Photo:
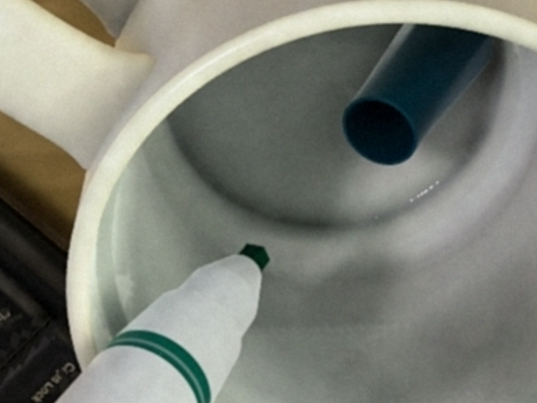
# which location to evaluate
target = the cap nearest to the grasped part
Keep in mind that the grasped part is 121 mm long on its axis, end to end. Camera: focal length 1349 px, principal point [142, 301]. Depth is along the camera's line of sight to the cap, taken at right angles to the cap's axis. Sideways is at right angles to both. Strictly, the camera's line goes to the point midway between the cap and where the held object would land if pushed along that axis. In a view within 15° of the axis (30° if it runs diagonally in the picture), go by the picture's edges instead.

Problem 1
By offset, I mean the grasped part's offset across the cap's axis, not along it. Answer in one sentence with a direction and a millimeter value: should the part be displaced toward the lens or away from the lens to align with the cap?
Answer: It should be displaced 6 mm toward the lens.

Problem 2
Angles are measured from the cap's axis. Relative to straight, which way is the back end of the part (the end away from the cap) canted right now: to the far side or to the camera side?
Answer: Camera side

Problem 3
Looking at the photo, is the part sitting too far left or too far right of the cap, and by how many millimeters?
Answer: Too far left, 4 mm
